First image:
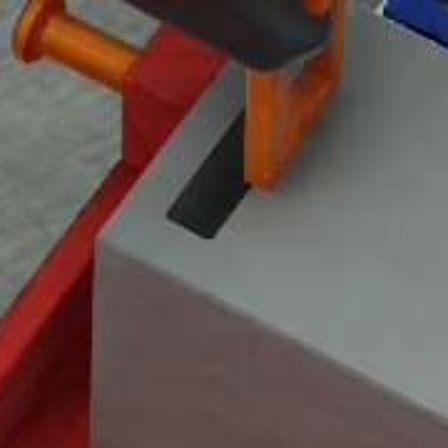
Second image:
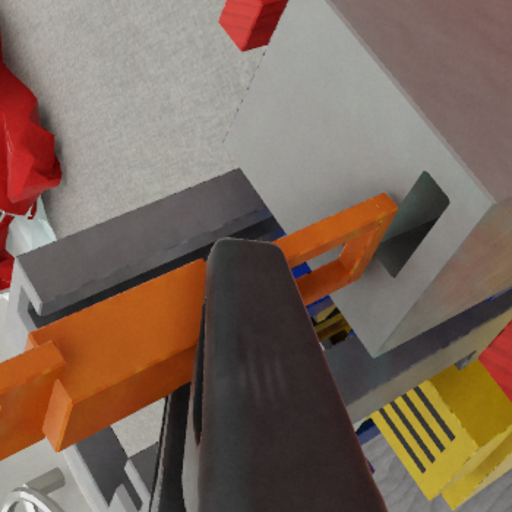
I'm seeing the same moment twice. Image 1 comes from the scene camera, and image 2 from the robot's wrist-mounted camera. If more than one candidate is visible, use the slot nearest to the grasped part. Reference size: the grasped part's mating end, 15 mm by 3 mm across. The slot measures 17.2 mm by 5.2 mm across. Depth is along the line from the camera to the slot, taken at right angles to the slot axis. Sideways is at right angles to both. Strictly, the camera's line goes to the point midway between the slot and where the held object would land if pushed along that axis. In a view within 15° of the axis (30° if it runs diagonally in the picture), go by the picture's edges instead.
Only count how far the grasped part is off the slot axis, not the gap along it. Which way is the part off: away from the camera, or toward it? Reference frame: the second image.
away
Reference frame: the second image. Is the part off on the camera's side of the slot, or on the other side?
the other side
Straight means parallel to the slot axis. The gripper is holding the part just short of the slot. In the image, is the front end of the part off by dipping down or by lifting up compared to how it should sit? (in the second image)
up
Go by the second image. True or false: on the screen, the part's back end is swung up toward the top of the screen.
False
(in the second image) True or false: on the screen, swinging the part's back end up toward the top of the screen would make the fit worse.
False
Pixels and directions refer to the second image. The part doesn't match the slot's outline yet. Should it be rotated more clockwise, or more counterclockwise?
It should be rotated more clockwise.
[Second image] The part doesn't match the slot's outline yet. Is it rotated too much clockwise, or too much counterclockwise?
It's rotated too much counterclockwise.
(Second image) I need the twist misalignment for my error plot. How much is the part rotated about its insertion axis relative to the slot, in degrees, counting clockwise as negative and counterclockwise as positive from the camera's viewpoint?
4°
